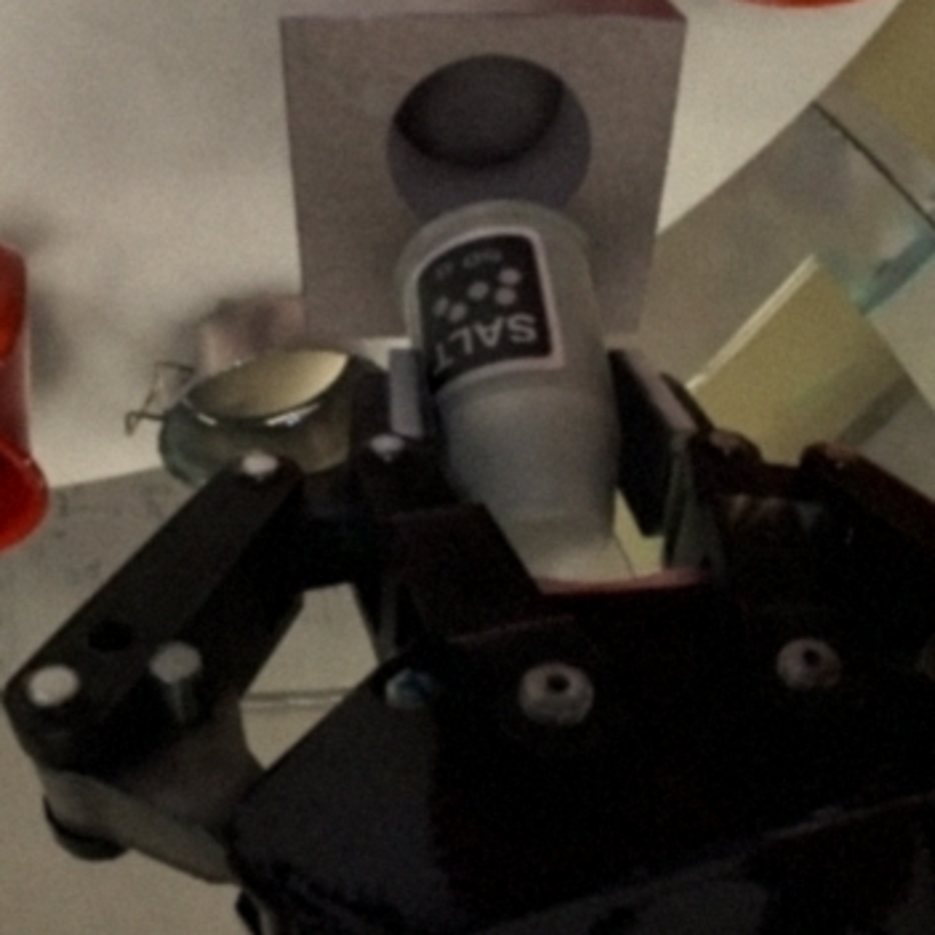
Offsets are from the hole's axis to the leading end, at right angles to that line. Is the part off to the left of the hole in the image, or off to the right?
It's off to the left.

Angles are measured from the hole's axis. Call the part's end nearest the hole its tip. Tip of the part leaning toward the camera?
Yes

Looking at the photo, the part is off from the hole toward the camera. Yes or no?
No

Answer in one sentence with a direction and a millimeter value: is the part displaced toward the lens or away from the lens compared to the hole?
It is displaced 22.7 mm away from the lens.
